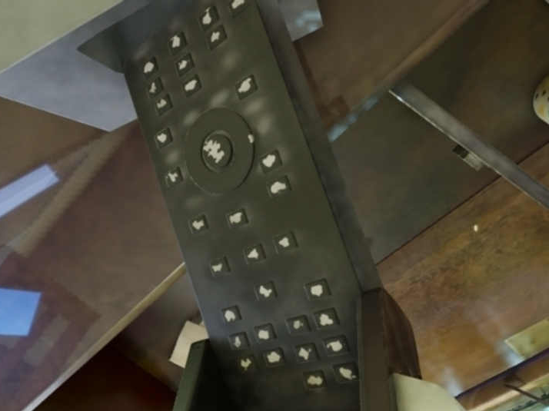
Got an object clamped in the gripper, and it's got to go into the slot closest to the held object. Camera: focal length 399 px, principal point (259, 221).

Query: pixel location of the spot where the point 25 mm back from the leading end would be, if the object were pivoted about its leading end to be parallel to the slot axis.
(217, 92)
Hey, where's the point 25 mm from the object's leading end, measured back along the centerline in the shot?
(217, 92)
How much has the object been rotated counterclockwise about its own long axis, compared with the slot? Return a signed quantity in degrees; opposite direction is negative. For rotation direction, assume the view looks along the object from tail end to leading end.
15
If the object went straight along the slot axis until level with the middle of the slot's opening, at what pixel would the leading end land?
(193, 22)
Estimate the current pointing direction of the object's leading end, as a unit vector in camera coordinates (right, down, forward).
[-0.33, -0.94, 0.10]
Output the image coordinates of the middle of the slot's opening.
(170, 25)
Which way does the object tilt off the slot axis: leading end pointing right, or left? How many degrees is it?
0 degrees
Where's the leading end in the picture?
(194, 27)
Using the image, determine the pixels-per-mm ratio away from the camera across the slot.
1.8
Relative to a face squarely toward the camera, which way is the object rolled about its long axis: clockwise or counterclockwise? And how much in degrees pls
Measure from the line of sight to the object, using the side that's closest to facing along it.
30 degrees counterclockwise
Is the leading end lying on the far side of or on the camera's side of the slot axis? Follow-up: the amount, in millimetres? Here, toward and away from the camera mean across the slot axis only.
2.5 mm to the far side
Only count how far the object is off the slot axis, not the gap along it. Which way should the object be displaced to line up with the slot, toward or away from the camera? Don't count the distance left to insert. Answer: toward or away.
toward
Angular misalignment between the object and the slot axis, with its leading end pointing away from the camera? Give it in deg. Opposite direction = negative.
1
